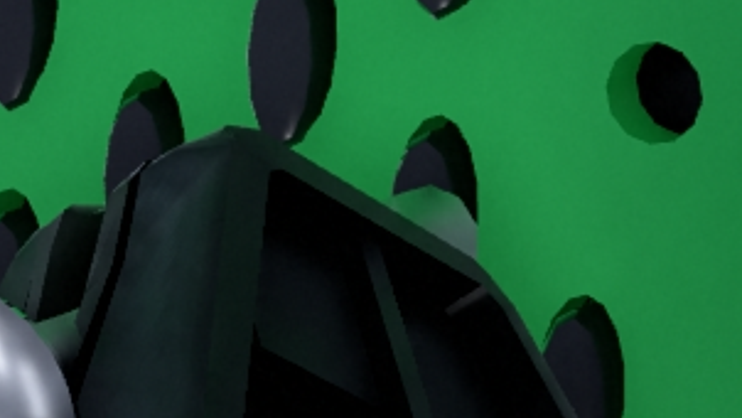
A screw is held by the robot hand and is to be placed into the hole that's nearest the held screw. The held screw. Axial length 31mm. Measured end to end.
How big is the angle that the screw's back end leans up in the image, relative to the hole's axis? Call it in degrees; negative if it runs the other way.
-1

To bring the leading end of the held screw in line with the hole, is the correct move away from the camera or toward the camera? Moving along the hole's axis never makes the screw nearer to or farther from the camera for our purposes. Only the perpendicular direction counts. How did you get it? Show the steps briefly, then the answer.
Leading end at x=430, y=237, hole at x=654, y=92
Gap along the axis ≈ 19.6 mm
Pushed straight in, it lands at x=642, y=163
Its miss has a component of 33.4 px away from the camera
Scale that way ≈ 21.83 px/mm
Offset = 33.4 / 21.83 = 1.5 mm
Answer: Toward
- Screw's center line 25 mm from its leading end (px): x=47, y=388
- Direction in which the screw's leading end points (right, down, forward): [0.49, -0.14, 0.86]
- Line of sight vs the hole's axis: 24°
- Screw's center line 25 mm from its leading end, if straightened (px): x=35, y=378
